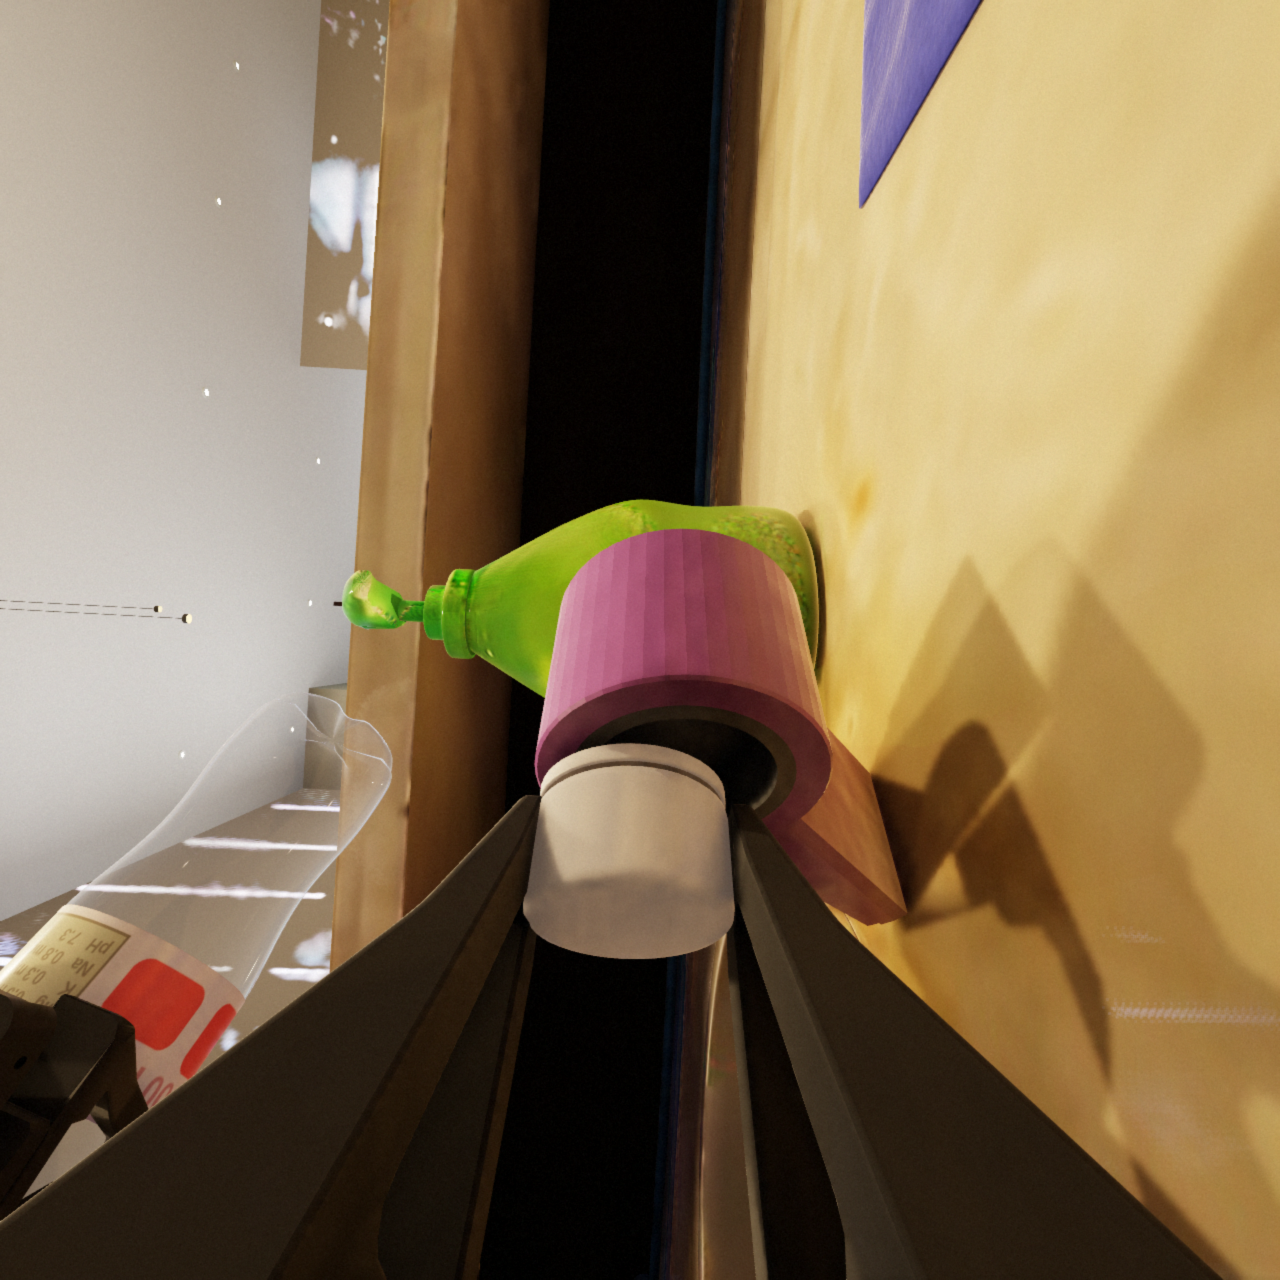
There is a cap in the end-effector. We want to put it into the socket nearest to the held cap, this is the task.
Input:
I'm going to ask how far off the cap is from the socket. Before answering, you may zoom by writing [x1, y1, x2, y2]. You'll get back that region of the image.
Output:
[470, 590, 1040, 1160]
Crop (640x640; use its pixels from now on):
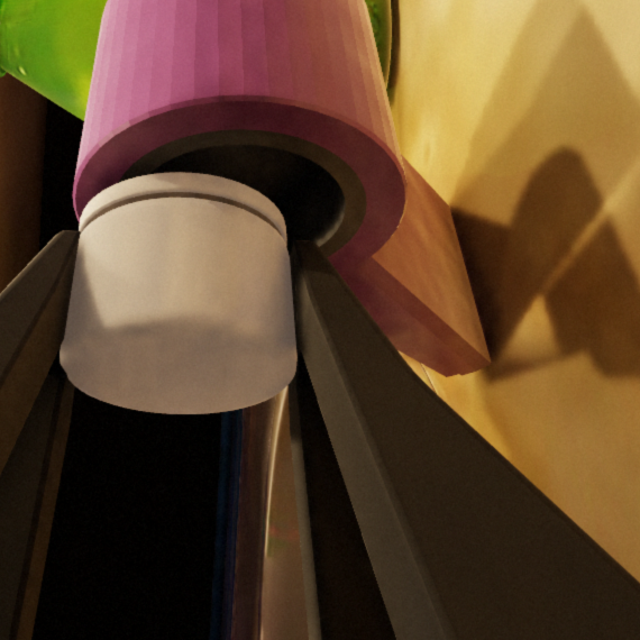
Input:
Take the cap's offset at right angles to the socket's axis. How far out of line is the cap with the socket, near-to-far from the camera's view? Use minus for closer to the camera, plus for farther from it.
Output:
+1.3 mm
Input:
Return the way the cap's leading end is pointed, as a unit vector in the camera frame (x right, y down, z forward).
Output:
[0.02, -0.72, 0.69]
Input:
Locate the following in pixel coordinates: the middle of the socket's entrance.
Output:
(238, 212)
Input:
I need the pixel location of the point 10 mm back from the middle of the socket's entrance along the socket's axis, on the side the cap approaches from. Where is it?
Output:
(240, 272)
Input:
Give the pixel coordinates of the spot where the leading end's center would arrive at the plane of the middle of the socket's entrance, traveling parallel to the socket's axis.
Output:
(183, 216)
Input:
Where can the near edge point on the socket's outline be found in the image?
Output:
(242, 144)
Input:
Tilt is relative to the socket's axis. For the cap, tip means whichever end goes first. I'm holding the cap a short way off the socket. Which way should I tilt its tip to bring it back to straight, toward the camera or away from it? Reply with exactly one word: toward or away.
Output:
away
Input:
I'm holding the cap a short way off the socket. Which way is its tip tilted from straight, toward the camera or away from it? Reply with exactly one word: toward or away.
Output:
toward
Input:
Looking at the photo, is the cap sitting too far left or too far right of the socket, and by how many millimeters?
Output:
Too far left, 8.3 mm
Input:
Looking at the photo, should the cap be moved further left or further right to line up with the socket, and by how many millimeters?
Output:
Further right, 8.3 mm
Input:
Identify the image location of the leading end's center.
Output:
(182, 230)
